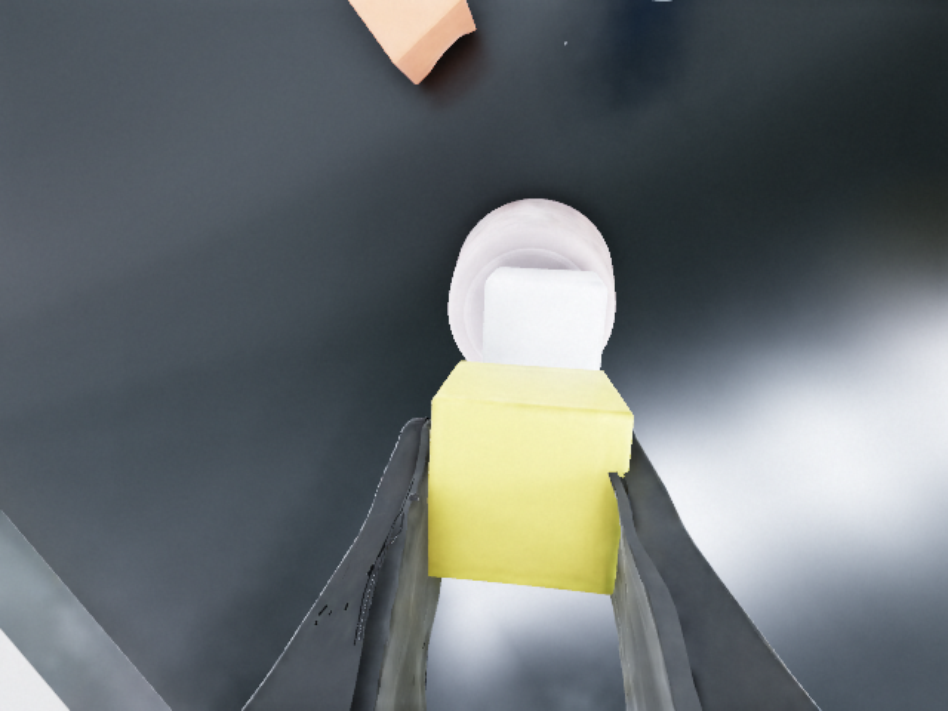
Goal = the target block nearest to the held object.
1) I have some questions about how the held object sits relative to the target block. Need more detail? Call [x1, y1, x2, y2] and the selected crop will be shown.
[340, 190, 720, 570]
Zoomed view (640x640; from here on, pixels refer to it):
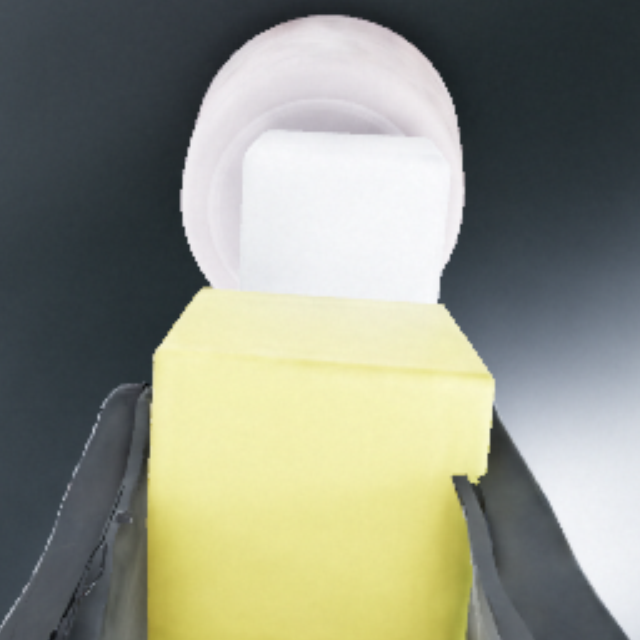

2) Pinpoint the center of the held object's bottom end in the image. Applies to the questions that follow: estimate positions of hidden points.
[312, 411]

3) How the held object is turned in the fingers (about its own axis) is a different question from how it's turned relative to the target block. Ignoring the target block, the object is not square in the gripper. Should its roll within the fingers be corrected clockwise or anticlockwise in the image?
Anticlockwise

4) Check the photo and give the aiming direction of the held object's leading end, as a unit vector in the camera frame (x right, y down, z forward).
[0.11, -0.19, 0.98]

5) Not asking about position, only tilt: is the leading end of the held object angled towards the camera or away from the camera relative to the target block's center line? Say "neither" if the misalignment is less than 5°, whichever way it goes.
away

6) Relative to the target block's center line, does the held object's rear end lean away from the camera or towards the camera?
towards

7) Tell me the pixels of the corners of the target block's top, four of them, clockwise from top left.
[246, 150], [453, 161], [430, 348], [238, 333]

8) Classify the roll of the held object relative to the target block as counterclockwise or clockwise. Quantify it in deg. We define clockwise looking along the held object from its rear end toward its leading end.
0°

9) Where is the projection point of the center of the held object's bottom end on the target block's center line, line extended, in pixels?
[341, 296]

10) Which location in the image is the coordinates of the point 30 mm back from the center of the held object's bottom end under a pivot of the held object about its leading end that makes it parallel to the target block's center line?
[304, 533]

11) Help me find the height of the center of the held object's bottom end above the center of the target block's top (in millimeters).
23.8 mm

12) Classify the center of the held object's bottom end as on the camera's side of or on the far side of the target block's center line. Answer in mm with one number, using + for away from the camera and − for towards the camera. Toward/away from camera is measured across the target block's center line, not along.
17.7

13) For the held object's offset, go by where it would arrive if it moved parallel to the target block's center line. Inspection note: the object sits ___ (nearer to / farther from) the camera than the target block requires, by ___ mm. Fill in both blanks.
Farther from, 17.7 mm

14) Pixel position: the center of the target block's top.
[340, 251]

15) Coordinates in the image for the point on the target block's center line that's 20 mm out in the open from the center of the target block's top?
[341, 288]

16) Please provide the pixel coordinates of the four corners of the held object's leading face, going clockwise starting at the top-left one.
[199, 286], [444, 302], [422, 533], [190, 512]
